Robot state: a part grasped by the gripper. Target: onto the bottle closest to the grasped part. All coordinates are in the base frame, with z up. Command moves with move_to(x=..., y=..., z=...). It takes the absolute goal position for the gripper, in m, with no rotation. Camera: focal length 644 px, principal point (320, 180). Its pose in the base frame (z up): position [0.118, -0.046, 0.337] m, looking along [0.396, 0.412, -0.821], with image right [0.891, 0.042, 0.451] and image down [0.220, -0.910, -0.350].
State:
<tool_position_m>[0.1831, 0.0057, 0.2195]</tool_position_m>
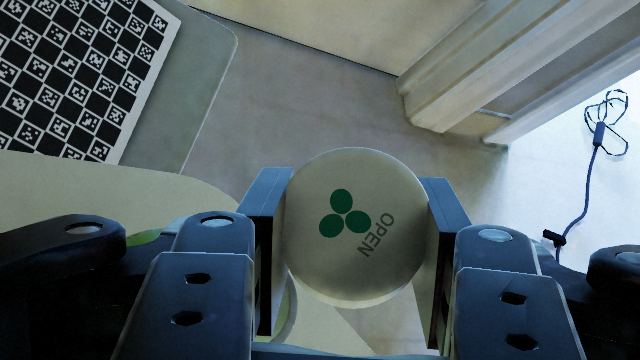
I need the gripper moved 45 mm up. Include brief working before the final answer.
Now at [0.1831, 0.0057, 0.2195]
Move by [0.0000, 0.0000, 0.0450]
x: 0.1831 + 0.0000 = 0.1831
y: 0.0057 + 0.0000 = 0.0057
z: 0.2195 + 0.0450 = 0.2645
=> move_to(x=0.1831, y=0.0057, z=0.2645)
